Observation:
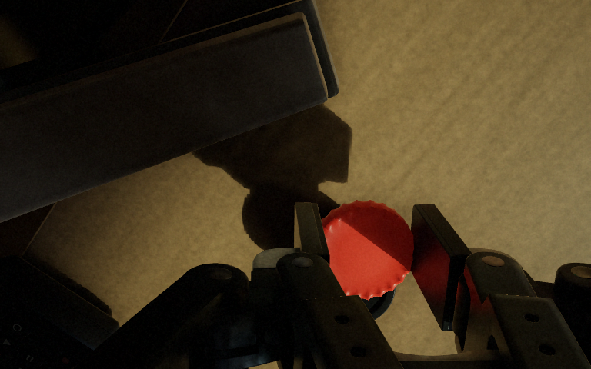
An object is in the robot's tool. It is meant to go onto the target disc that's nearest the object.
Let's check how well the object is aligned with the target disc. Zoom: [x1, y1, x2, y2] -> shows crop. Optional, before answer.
[170, 70, 460, 360]
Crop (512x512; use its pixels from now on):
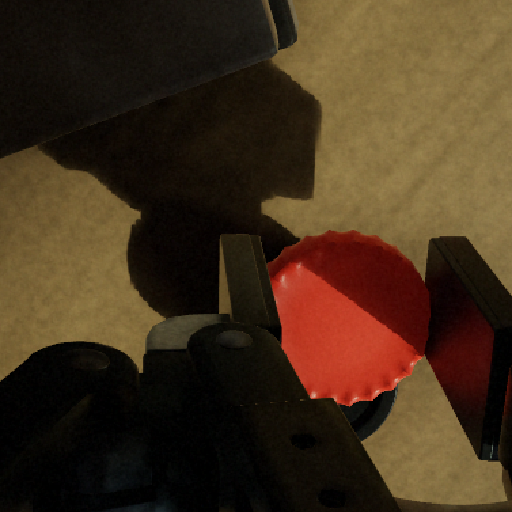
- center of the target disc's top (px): (313, 384)
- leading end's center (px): (336, 311)
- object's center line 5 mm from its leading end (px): (341, 323)
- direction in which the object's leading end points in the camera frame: [-0.05, -0.34, 0.94]
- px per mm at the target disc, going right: 5.3
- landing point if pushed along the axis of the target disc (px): (335, 300)
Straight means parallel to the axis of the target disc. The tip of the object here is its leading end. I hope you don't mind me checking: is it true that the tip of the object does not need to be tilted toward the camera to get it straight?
No
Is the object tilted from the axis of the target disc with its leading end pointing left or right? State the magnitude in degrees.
left, 8 degrees
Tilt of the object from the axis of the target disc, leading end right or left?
left
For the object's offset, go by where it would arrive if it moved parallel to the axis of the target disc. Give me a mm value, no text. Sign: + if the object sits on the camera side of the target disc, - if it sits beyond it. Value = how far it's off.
18
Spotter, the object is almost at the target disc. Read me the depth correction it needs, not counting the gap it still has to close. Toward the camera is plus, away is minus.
-18 mm
